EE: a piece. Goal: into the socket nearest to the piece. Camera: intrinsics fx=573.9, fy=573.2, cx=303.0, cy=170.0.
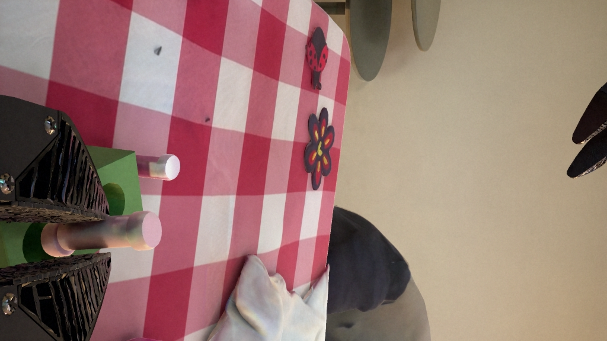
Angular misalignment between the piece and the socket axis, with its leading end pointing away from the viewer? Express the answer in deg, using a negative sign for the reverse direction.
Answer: -1
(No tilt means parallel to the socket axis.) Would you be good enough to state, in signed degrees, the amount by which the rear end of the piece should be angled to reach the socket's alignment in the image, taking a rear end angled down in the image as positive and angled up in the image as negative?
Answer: +13°
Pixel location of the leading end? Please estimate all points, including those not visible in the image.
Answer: (52, 238)
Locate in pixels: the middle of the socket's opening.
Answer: (44, 241)
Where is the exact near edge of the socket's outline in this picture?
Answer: (23, 237)
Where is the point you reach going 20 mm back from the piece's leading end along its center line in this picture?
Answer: (101, 234)
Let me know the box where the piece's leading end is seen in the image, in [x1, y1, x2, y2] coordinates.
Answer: [39, 220, 65, 257]
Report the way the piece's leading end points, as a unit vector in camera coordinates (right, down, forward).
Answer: [-0.95, 0.10, 0.31]
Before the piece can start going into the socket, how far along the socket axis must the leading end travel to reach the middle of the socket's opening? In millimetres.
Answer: 4 mm
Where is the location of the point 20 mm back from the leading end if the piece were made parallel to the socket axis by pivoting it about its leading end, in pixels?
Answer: (98, 248)
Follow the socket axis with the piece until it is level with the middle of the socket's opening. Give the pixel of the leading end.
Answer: (44, 237)
